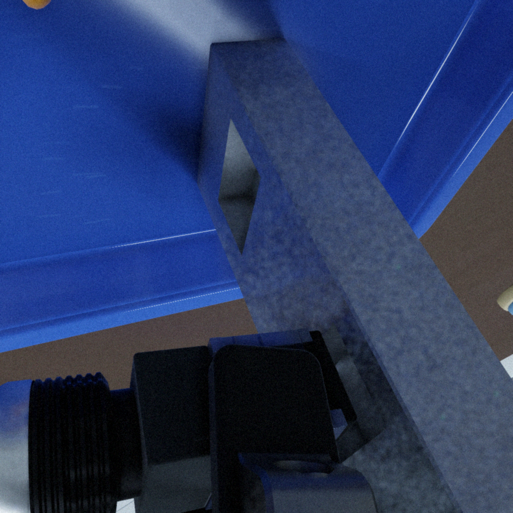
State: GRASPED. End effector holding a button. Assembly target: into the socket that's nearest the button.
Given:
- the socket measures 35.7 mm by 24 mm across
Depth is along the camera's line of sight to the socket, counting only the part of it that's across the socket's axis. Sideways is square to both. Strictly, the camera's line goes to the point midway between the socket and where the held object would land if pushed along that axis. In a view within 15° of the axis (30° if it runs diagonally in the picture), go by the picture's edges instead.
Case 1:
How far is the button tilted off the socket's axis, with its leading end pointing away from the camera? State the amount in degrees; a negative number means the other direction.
5

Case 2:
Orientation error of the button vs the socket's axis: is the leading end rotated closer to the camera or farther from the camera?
Farther

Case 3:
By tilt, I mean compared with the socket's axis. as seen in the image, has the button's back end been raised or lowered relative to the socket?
it's been raised.

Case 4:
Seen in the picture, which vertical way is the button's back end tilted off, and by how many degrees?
Up, 8°

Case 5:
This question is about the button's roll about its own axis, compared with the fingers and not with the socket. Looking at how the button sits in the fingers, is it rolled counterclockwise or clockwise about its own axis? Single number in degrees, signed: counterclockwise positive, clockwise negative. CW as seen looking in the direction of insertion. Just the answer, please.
1

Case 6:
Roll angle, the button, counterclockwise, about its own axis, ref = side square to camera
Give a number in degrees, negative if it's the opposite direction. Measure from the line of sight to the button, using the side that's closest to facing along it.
23

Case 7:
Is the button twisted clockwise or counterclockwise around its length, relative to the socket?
Counterclockwise

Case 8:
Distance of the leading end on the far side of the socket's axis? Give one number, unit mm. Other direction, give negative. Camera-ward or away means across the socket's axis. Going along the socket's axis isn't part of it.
2.4

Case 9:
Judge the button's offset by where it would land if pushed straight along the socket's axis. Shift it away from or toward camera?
Toward

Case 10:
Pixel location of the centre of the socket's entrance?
[333, 400]

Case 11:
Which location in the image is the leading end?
[312, 409]

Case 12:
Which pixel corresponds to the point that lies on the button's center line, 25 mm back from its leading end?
[210, 427]

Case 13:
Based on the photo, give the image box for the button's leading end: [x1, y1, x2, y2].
[279, 328, 360, 483]

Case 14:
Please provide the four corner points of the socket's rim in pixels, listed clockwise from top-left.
[333, 321], [386, 428], [333, 469], [295, 381]

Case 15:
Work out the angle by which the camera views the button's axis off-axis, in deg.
64

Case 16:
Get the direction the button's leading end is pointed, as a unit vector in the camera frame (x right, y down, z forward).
[0.93, -0.04, 0.36]

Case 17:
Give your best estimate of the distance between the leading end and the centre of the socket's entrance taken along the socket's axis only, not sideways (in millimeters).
4.6

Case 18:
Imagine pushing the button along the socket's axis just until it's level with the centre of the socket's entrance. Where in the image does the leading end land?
[330, 403]

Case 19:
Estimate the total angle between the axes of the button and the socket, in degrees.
10
